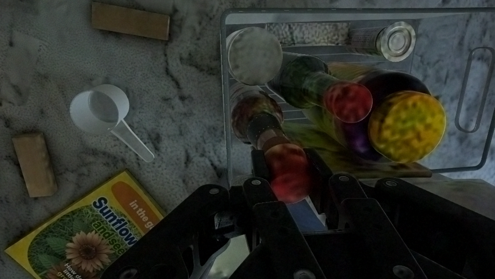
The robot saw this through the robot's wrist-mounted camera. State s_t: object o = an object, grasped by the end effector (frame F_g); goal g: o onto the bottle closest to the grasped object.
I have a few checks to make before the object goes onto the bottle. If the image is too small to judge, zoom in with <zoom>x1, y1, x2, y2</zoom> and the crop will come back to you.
<zoom>240, 120, 340, 220</zoom>
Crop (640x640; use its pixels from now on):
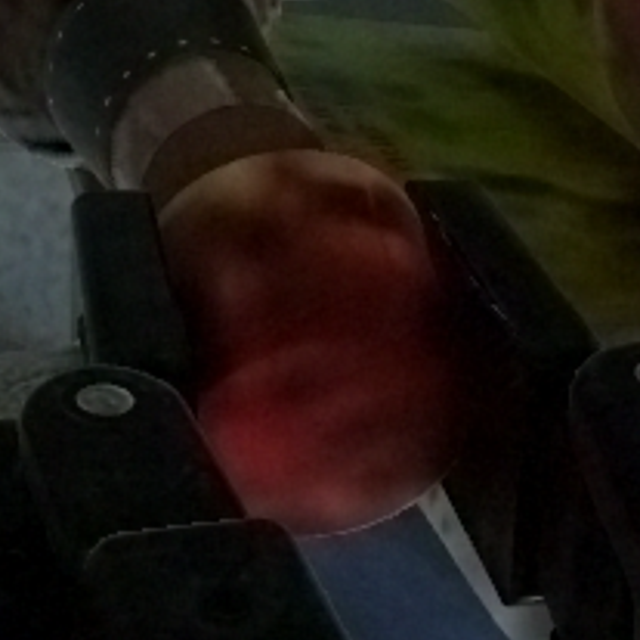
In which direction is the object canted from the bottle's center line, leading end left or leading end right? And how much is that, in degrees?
right, 3°
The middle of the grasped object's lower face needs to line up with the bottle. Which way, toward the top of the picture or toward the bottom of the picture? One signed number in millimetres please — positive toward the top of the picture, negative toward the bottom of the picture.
-4.1
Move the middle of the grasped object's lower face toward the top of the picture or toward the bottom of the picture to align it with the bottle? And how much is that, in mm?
down, 4.1 mm
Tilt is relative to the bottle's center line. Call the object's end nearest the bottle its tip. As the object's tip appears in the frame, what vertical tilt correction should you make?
Tip tilted down
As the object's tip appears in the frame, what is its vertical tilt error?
Tip tilted up
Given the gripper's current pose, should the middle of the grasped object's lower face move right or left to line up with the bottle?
right
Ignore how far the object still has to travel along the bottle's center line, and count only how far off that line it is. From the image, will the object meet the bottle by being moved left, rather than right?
No
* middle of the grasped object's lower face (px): (279, 261)
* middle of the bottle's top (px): (239, 202)
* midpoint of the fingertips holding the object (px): (265, 275)
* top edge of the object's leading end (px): (294, 148)
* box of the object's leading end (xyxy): [136, 148, 421, 363]
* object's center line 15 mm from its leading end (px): (309, 384)
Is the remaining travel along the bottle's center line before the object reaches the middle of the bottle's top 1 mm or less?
no
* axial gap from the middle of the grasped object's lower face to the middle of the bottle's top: 25.0 mm
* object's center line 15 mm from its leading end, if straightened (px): (325, 332)
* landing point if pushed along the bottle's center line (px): (217, 165)
